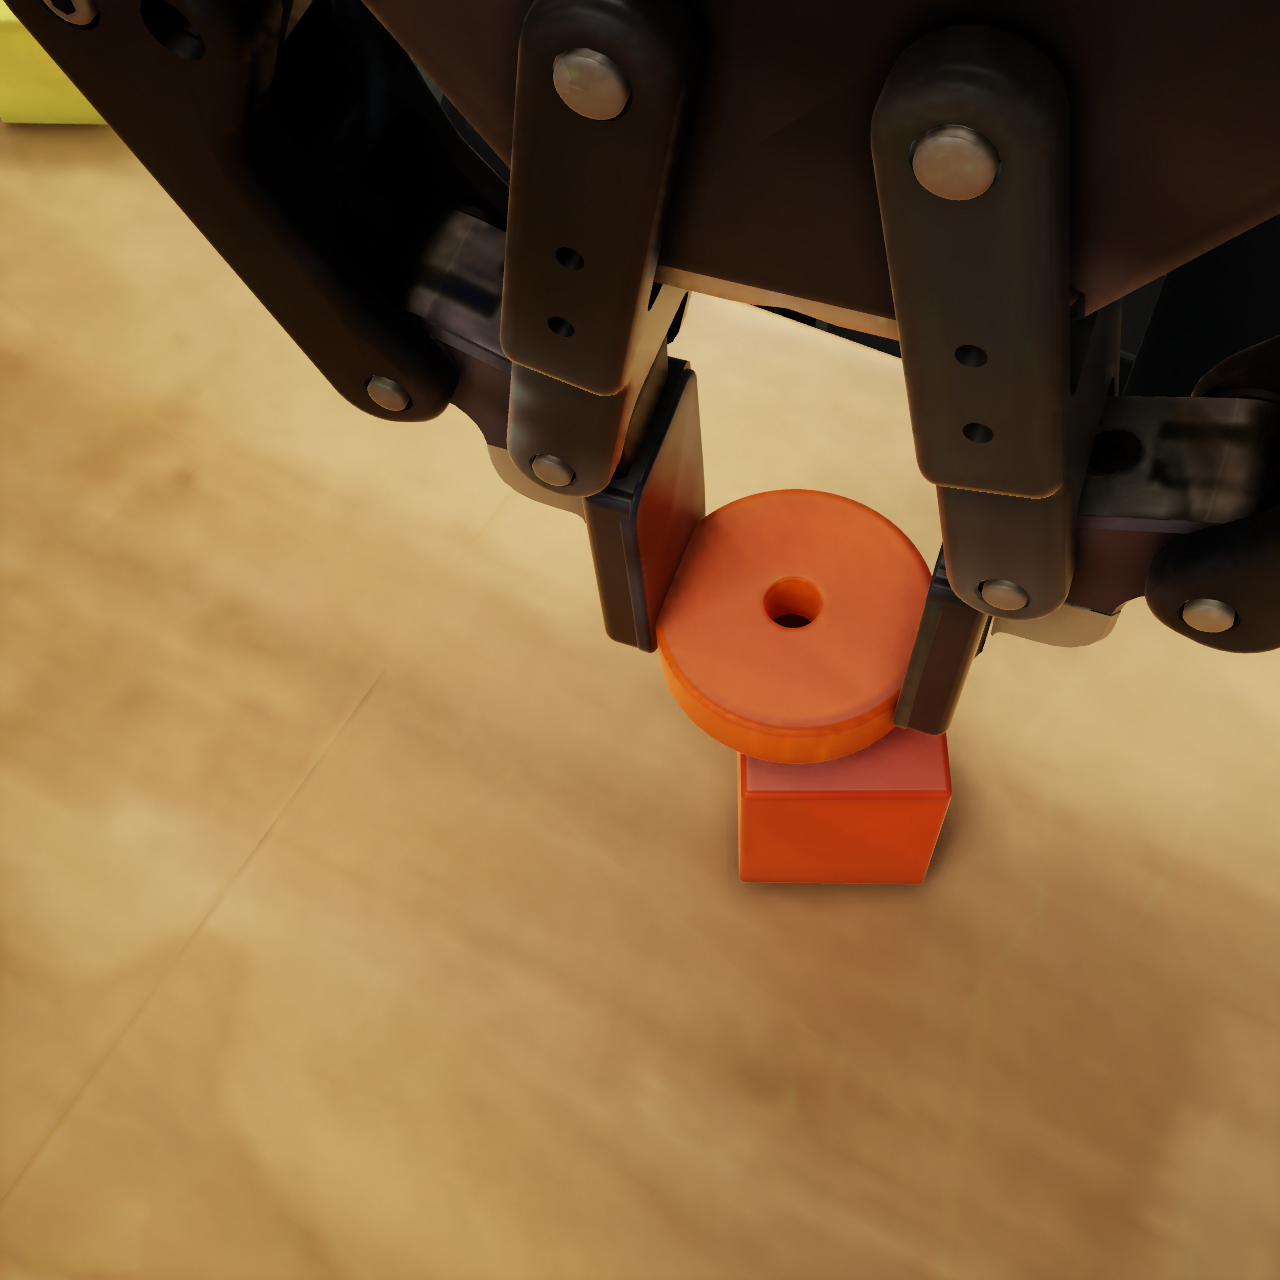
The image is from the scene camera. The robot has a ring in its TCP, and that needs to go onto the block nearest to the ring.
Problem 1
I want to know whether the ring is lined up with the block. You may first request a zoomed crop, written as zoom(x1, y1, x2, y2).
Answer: zoom(500, 490, 1070, 1060)
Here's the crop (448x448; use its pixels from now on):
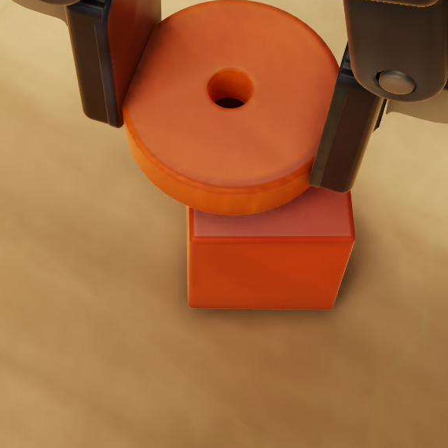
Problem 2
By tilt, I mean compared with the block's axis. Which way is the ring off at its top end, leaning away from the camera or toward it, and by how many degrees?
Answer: Toward the camera, 3°
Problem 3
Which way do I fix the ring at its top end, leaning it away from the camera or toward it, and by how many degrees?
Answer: Away from the camera, 3°
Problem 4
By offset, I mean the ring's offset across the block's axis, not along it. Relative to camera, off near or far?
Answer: Far
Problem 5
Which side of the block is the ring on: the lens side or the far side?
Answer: the far side
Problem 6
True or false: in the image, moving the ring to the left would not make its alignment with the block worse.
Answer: False
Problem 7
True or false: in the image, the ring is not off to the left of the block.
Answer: False
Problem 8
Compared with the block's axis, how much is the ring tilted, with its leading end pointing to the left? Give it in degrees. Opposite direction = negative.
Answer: -1
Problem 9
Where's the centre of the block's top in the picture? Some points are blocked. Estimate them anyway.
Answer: [267, 155]
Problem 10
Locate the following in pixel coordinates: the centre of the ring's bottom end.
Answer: [230, 118]
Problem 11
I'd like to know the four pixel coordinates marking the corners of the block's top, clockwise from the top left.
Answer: [185, 77], [340, 76], [358, 241], [188, 241]
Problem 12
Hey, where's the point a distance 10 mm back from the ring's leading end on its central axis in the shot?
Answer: [232, 90]
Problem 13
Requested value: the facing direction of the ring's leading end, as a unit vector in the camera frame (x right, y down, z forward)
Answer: [0.07, 0.47, 0.88]
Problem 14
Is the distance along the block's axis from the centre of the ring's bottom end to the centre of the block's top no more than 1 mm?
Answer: No
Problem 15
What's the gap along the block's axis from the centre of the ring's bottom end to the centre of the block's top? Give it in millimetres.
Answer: 5.6 mm
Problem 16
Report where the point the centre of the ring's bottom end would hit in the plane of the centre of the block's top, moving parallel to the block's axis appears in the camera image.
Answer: [229, 134]
